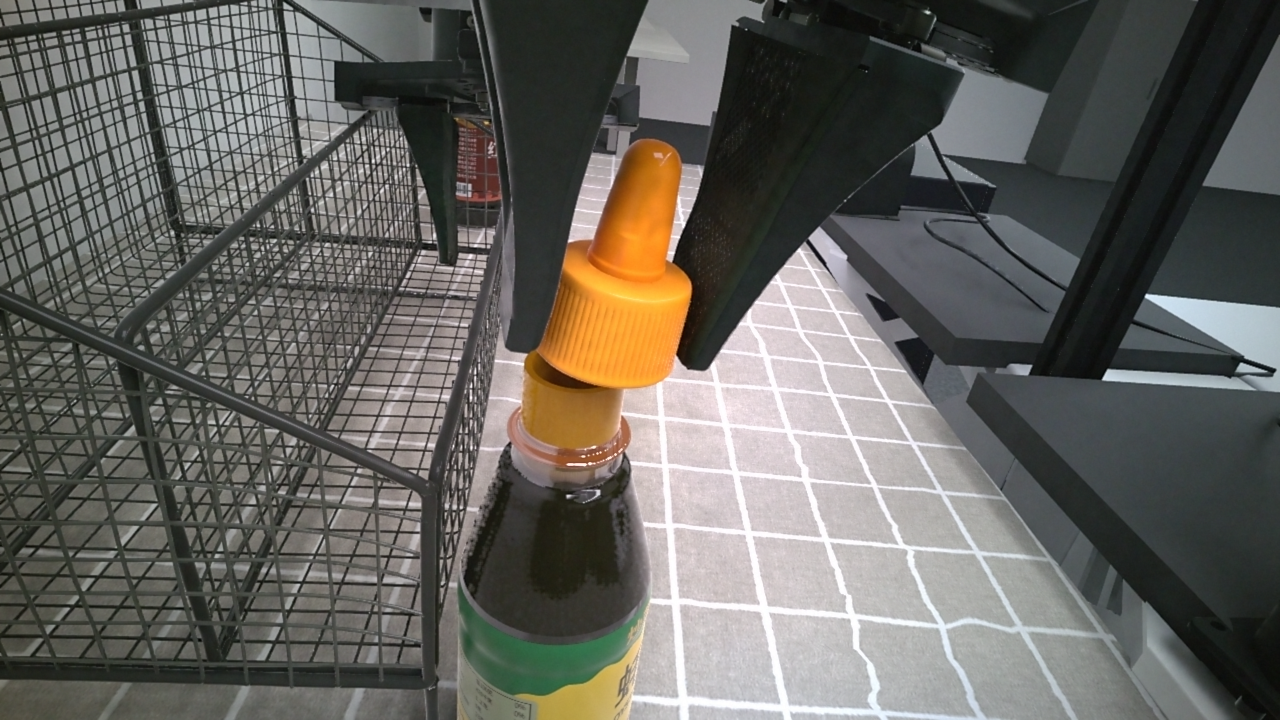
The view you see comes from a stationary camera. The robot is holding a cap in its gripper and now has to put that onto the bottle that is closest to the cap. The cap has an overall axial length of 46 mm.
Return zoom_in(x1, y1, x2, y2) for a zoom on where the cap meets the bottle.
zoom_in(310, 30, 890, 610)
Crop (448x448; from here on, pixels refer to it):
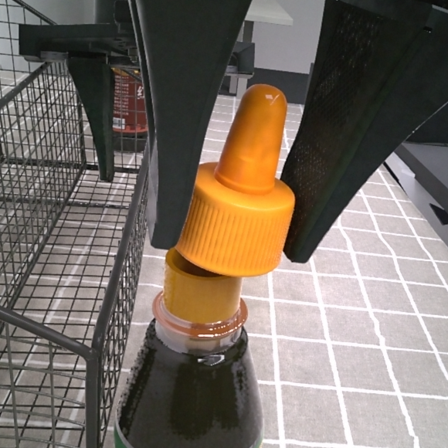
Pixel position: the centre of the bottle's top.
(205,259)
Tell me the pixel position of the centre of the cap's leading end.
(226,246)
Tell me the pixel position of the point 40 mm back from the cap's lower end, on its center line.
(262,110)
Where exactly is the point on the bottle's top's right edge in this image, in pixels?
(245,263)
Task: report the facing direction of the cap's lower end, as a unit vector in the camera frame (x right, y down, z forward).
[-0.25, 0.84, 0.48]
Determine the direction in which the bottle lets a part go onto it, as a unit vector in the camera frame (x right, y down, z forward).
[-0.13, 0.87, 0.48]
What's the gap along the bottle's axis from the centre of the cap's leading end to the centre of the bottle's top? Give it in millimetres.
12.5 mm
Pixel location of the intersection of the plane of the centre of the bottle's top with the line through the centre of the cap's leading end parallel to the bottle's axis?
(222,283)
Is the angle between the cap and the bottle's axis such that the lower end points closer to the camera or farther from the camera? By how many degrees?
0°
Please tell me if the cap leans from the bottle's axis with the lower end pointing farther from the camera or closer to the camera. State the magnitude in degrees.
0°
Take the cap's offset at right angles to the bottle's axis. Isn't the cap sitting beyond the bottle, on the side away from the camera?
No
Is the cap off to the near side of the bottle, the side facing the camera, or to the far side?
near
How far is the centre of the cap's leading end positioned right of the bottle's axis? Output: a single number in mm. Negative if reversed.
5.8
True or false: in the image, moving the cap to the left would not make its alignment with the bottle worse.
True
